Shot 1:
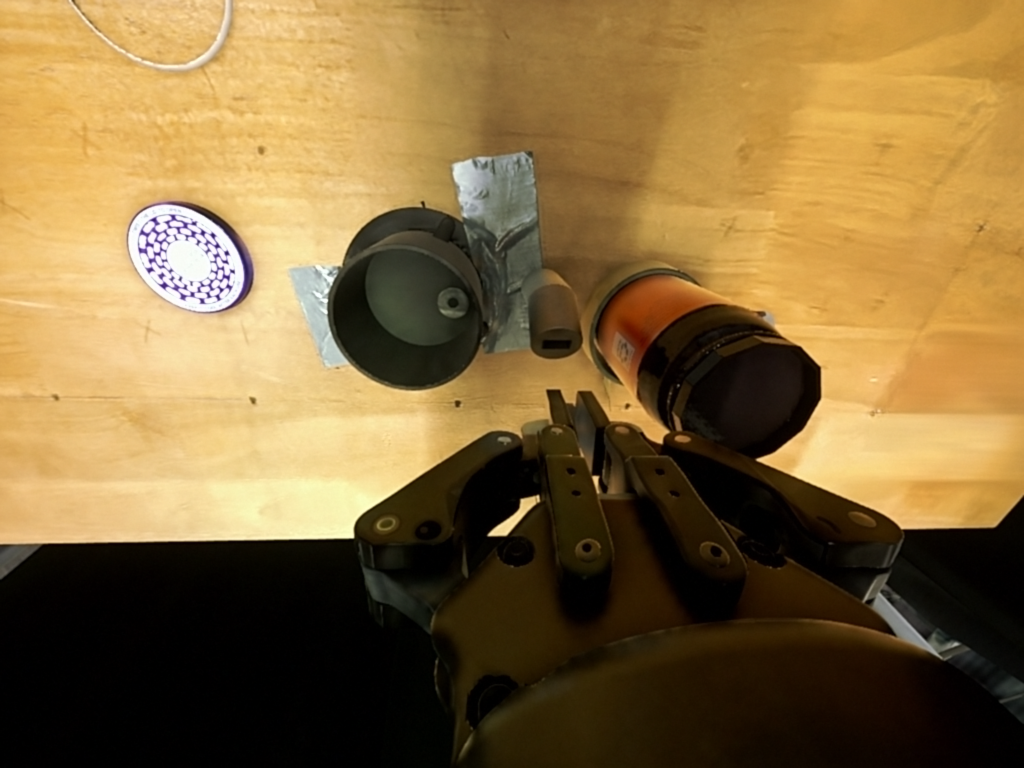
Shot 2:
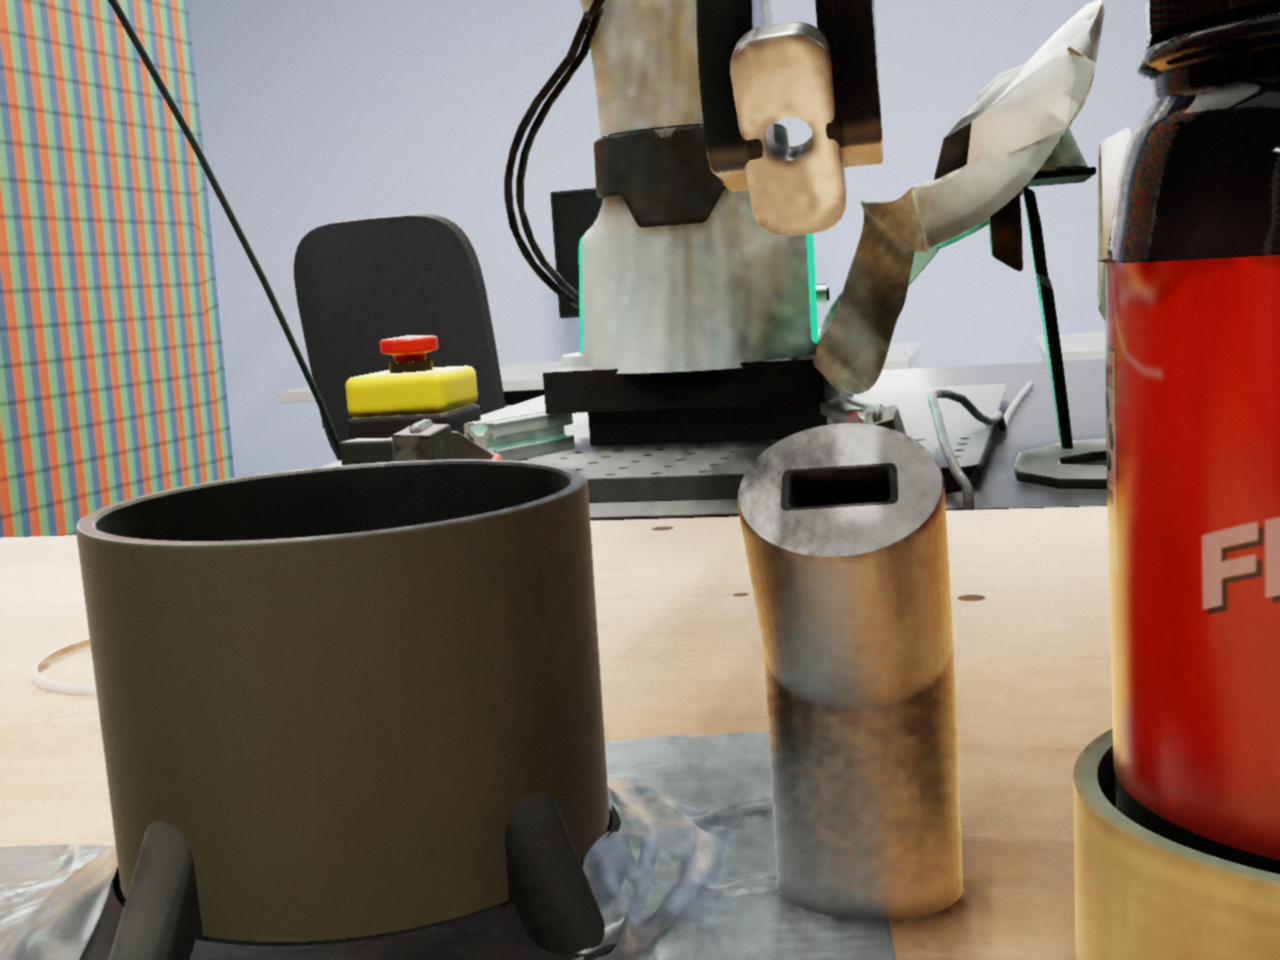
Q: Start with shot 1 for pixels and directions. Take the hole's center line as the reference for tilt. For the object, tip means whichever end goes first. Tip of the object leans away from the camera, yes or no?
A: Yes
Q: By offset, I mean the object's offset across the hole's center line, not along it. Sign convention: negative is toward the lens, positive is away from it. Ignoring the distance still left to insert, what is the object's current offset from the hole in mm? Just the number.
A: -4.5
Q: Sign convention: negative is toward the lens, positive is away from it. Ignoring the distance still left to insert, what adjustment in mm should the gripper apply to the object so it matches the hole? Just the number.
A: 4.5
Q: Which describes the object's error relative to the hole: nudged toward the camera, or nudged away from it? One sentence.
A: It's nudged toward the camera.
